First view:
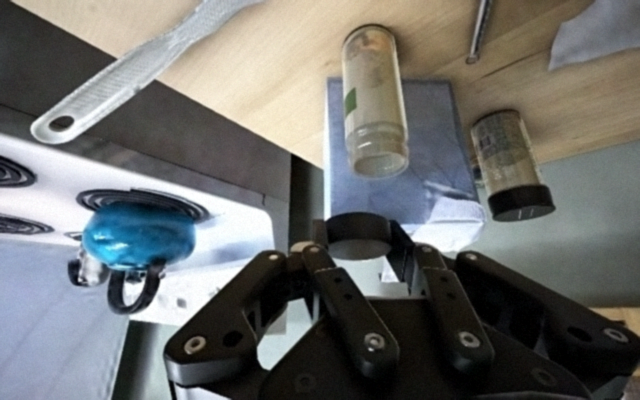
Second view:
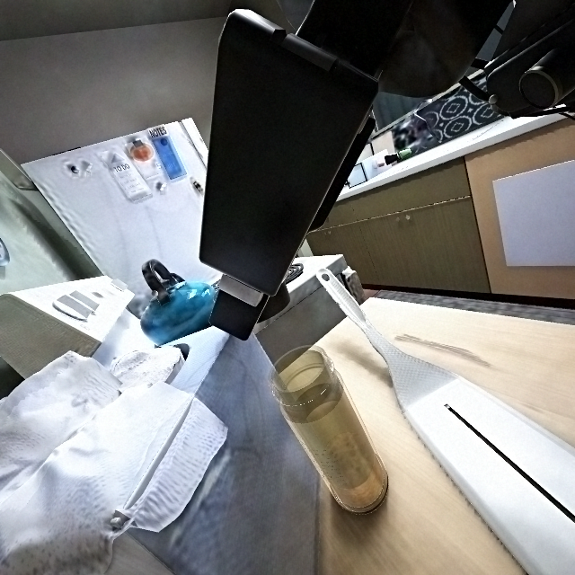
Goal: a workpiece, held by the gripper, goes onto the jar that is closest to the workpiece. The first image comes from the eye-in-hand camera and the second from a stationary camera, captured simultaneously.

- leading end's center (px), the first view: (355, 226)
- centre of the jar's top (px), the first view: (378, 167)
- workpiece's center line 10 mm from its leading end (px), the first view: (356, 241)
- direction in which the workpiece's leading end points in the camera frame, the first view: [0.01, -0.87, 0.49]
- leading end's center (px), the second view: (256, 308)
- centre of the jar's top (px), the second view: (296, 366)
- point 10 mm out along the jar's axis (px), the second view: (289, 352)
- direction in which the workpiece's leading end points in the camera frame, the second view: [0.29, 0.90, 0.33]
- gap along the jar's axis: 35.3 mm
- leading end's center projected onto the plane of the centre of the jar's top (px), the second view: (282, 354)
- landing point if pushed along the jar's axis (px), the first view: (352, 175)
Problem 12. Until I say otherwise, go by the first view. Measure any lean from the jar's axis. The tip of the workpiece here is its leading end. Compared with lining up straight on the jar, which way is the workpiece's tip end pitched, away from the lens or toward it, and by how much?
Away from the lens, 8°
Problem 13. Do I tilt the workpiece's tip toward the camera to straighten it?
Yes.
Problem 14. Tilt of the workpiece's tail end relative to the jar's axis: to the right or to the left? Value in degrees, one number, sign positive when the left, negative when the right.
-1
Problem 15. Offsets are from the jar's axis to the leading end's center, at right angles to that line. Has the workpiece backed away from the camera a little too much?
Yes
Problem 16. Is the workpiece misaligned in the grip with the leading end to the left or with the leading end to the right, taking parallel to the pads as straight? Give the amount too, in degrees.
2° right
